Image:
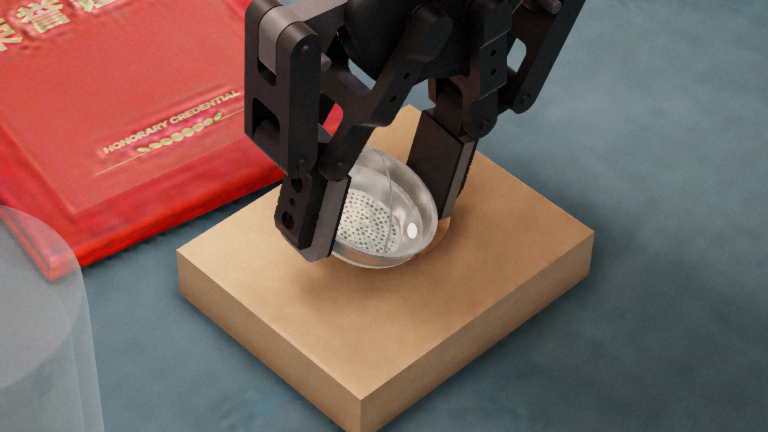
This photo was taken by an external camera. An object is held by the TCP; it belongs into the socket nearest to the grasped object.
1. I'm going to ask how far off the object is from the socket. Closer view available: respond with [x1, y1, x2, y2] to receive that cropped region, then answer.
[150, 80, 470, 400]
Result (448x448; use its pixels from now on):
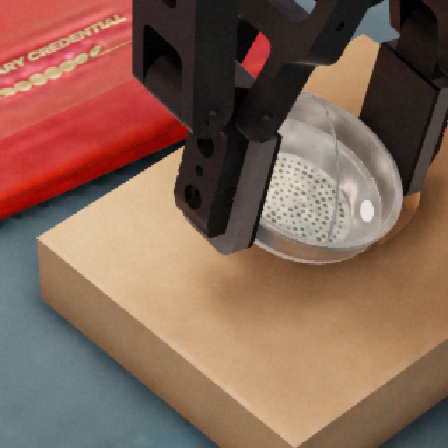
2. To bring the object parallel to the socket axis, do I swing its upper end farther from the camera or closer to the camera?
farther
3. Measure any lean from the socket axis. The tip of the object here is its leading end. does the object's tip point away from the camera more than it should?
yes
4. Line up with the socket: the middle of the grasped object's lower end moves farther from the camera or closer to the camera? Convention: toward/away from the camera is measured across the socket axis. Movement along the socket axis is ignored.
farther
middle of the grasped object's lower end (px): x=288, y=203
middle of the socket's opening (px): x=321, y=186
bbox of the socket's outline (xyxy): [222, 119, 420, 257]
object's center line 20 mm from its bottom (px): x=317, y=155
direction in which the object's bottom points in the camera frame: [-0.38, 0.61, 0.69]
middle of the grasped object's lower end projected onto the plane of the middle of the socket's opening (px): x=287, y=228
